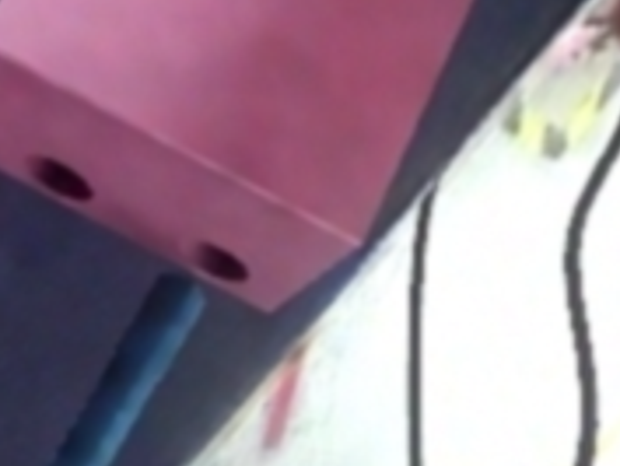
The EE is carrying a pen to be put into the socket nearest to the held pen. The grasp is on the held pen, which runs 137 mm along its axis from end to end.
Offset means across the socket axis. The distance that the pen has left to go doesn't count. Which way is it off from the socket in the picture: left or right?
Left
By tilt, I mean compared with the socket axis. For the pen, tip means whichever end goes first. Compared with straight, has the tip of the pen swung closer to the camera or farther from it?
farther
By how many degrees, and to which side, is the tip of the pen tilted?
3° to the right
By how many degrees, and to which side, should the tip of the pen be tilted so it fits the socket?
3° to the left
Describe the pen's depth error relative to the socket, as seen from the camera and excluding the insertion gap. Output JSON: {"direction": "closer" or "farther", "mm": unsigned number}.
{"direction": "farther", "mm": 6.1}
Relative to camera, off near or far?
Far
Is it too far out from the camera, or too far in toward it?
Too far out from the camera, 6.1 mm.
